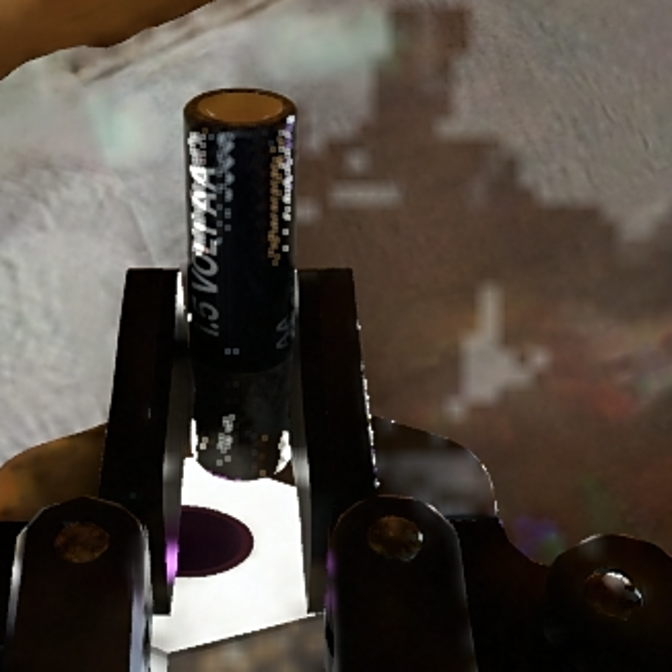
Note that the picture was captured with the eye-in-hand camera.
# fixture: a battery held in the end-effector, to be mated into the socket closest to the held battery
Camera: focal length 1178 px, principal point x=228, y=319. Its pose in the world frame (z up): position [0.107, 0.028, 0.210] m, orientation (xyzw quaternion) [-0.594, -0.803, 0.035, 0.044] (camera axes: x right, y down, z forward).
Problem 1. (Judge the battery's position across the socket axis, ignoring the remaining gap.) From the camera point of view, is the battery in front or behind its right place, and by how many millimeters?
Behind, 1.6 mm
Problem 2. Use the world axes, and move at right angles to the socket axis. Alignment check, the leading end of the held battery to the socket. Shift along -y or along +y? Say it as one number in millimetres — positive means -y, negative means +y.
6.5
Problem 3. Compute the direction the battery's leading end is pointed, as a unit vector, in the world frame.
[0.77, 0.23, -0.59]
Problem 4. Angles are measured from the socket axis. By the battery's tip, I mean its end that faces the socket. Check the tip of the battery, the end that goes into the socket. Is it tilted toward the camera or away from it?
Away from it
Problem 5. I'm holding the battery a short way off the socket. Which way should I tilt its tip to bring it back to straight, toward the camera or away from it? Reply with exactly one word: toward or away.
toward
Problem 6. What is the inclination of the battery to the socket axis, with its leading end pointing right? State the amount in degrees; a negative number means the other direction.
1
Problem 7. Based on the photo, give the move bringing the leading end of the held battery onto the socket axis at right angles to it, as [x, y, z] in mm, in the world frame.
[2.4, -6.5, 1.3]
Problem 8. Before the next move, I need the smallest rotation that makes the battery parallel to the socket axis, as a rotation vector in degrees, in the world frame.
[2, -10, -1]
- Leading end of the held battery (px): x=241, y=458
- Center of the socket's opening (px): x=186, y=539
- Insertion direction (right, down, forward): [-0.05, 0.94, 0.33]
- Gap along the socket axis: 11.7 mm
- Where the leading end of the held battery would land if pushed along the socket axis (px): x=237, y=535
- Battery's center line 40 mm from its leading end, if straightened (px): x=259, y=162
